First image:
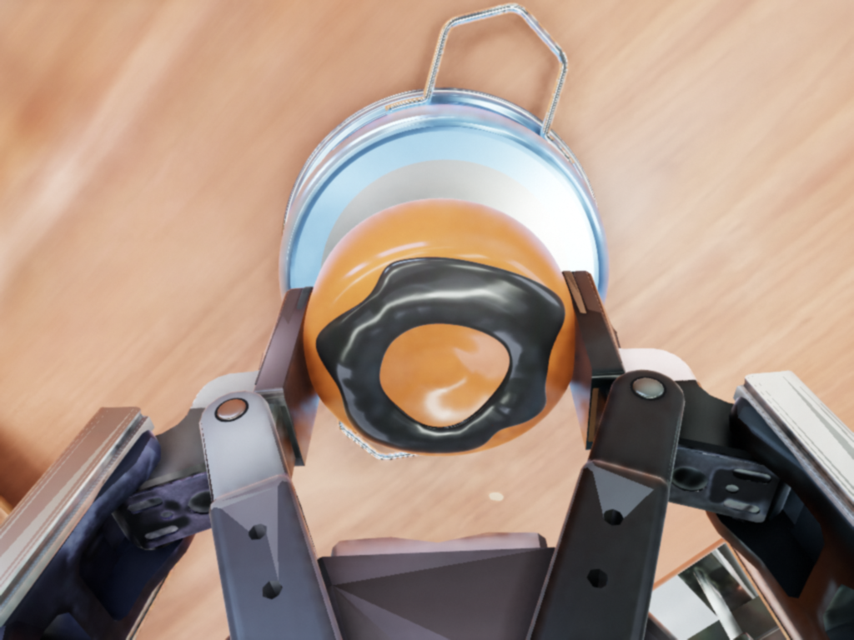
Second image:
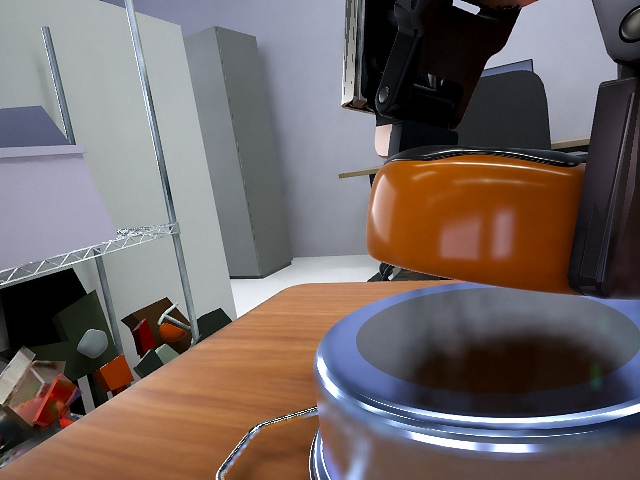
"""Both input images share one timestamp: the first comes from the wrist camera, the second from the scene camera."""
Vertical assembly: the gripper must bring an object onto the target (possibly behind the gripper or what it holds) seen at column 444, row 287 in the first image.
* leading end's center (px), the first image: (439, 306)
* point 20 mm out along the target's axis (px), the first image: (446, 312)
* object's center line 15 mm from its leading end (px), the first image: (440, 344)
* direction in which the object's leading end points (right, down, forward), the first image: [0.01, -0.59, 0.81]
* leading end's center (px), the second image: (484, 271)
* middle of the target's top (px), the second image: (484, 326)
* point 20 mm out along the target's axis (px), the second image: (477, 250)
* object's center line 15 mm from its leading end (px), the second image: (492, 210)
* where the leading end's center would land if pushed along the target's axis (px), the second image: (489, 328)
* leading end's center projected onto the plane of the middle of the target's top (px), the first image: (438, 288)

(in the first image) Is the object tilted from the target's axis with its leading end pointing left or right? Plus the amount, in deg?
right, 2 degrees

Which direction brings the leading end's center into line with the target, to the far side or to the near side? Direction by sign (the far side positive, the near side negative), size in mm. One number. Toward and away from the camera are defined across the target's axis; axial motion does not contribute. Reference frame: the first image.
0

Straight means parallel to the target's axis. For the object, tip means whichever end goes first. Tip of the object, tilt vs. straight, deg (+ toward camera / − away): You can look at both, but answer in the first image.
16°

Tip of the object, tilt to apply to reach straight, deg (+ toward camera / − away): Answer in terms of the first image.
-16°

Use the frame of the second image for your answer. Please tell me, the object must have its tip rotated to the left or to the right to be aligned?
To the right.

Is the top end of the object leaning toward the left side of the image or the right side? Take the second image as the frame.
Right side

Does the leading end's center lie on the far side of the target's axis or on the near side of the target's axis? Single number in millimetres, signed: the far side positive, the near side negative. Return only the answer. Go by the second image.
-1
